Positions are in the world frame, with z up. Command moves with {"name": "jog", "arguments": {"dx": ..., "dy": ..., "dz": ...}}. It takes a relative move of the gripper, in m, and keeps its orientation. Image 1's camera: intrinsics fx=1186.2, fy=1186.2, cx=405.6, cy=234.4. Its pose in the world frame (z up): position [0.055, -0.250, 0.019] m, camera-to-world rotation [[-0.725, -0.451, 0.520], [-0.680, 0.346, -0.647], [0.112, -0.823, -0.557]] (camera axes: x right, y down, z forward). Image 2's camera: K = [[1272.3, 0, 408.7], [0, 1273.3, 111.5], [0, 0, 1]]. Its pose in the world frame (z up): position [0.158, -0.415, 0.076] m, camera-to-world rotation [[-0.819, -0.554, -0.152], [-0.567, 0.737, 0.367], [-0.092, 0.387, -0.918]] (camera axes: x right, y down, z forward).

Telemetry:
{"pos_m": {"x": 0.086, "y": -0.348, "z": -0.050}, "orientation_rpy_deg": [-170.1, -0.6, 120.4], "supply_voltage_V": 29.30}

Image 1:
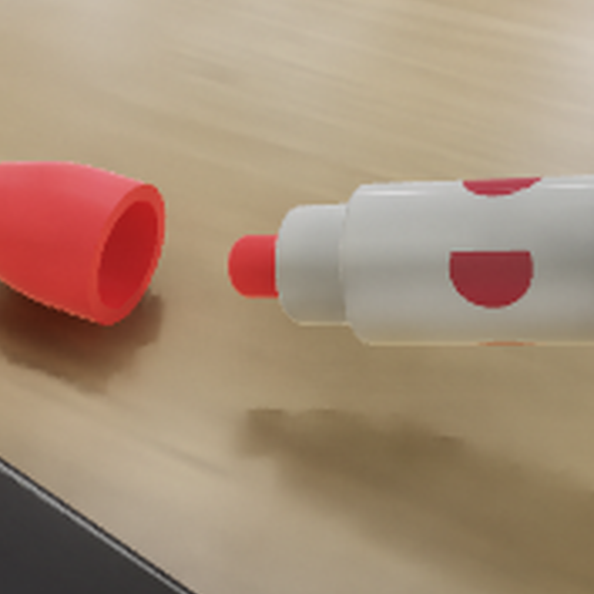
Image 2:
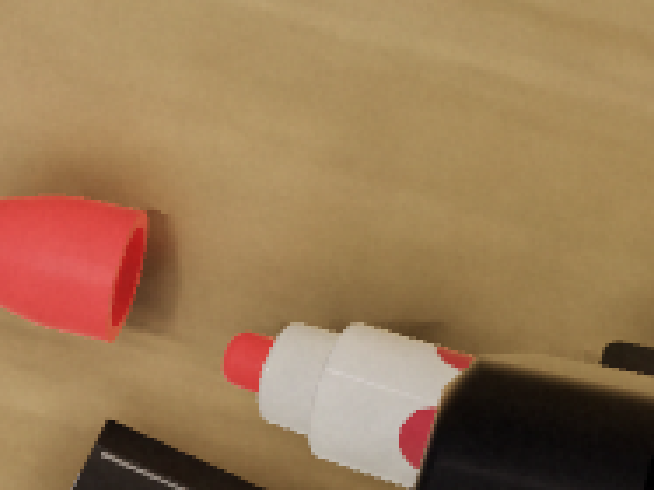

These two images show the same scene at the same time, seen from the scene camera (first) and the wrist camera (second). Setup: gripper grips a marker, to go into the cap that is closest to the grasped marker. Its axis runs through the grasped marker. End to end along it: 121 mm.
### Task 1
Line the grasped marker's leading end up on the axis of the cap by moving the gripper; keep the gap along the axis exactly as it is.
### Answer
{"name": "jog", "arguments": {"dx": 0.002, "dy": -0.004, "dz": -0.006}}

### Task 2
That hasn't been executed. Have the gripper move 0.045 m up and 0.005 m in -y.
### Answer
{"name": "jog", "arguments": {"dx": 0.000, "dy": -0.005, "dz": 0.045}}
